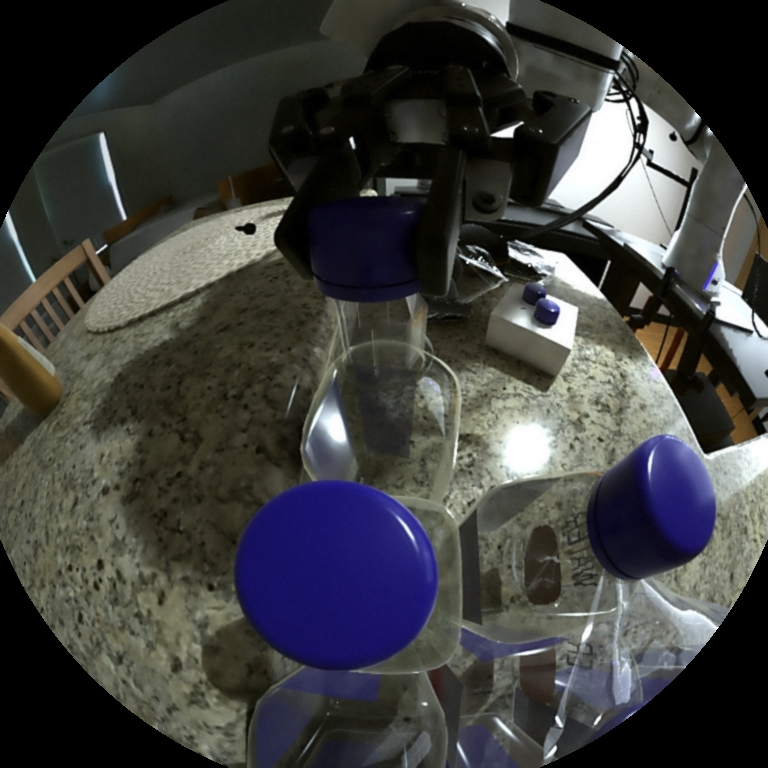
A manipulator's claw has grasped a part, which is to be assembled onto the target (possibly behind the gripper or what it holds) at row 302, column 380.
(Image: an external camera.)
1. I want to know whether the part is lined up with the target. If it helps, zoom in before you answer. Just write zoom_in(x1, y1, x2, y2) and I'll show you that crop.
zoom_in(280, 190, 500, 410)
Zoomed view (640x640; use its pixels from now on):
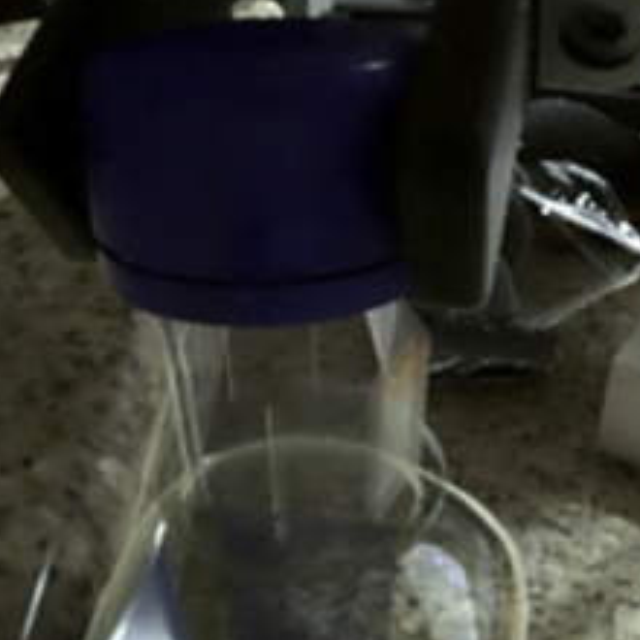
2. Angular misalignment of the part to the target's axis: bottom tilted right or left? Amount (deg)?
Left, 1°
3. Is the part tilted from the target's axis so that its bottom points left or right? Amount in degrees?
Left, 1°
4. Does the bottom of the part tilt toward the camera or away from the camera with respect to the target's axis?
Toward
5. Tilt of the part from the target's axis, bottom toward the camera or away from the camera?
Toward
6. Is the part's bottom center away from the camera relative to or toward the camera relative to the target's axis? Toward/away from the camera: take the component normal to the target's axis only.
Away
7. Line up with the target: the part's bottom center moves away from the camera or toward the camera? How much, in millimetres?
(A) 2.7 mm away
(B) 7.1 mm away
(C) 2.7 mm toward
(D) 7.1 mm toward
C
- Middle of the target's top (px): (292, 326)
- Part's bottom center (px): (269, 248)
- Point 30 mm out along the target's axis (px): (277, 8)
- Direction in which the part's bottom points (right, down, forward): [0.02, 0.70, 0.71]
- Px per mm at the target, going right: 10.7
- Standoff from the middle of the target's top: 7.1 mm
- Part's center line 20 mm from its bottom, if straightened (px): (256, 37)
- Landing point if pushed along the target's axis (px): (273, 313)
